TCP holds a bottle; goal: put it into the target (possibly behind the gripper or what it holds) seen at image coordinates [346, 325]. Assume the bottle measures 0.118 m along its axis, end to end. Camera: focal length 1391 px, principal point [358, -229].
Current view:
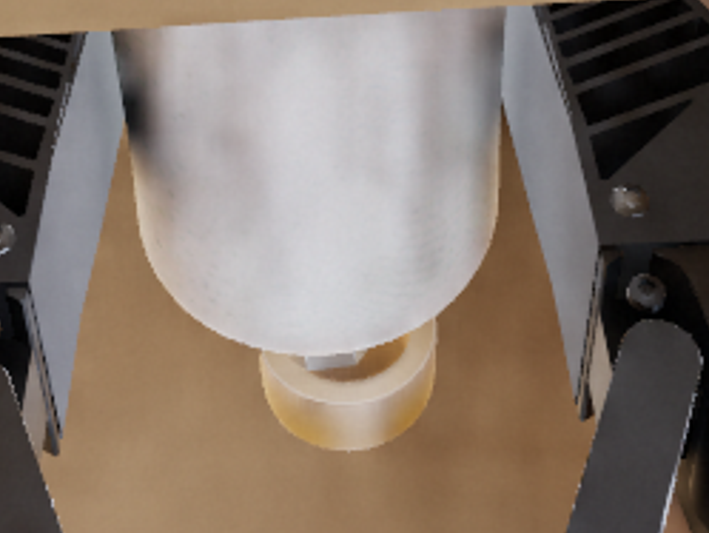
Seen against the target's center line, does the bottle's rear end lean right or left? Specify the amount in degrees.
0°
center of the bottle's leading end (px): [325, 319]
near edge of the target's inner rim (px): [349, 382]
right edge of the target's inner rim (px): [411, 321]
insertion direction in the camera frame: [0.03, 0.87, 0.49]
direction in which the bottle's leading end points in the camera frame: [0.02, 0.87, 0.50]
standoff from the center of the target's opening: 1.4 mm
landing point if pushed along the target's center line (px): [325, 325]
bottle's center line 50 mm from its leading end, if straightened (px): [310, 63]
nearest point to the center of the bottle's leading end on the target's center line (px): [346, 319]
